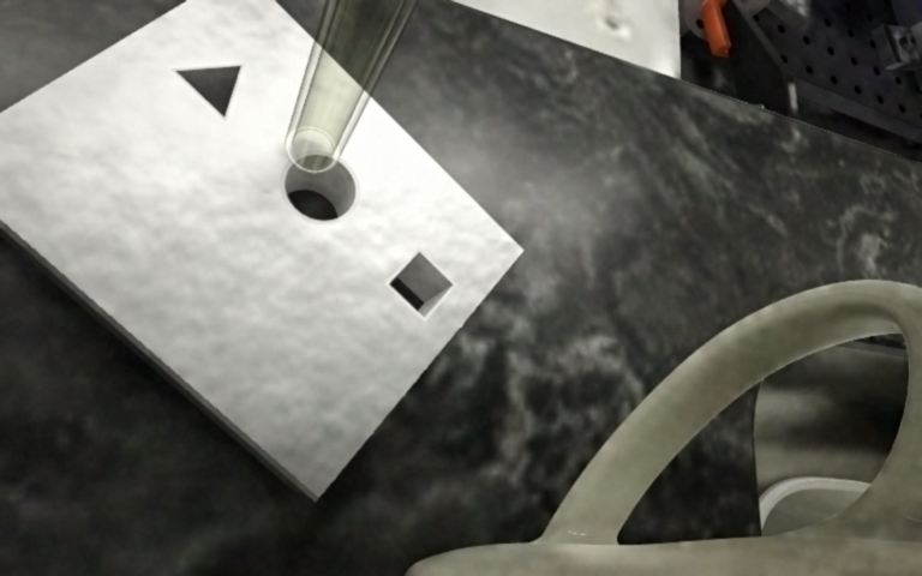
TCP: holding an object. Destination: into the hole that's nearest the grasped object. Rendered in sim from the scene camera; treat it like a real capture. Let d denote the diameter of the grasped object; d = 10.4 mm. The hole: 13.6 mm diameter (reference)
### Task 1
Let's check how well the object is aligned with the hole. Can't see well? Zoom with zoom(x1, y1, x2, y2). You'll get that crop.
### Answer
zoom(210, 10, 460, 260)
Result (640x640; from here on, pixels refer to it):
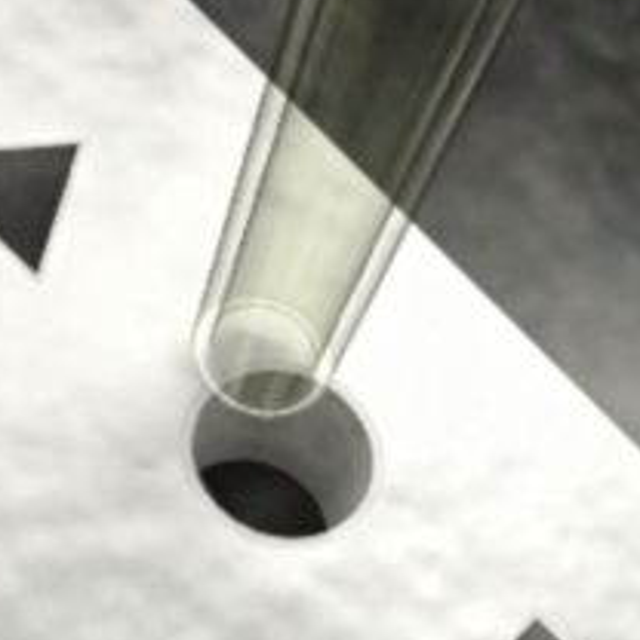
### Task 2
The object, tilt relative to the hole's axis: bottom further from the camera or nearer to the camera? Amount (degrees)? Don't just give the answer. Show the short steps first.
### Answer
If it were straight, the object would be seen about 28° from end-on
It's seen about 28° from end-on
Its back end leans 28 - 28 = 0°
Final answer: 0°
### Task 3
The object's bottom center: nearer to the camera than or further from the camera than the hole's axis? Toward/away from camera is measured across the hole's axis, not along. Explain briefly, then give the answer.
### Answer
Bottom at (261, 356), hole at (284, 453)
Gap along the axis ≈ 3.0 mm
Pushed straight in, it lands at (255, 373)
Its miss has a component of 62.0 px further from the camera
Scale that way ≈ 11.79 px/mm
Offset = 62.0 / 11.79 = 5.3 mm
Final answer: Further
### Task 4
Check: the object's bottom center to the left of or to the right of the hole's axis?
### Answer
Left
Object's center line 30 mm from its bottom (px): (352, 129)
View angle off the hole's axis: 25°
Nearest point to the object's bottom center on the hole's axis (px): (291, 438)
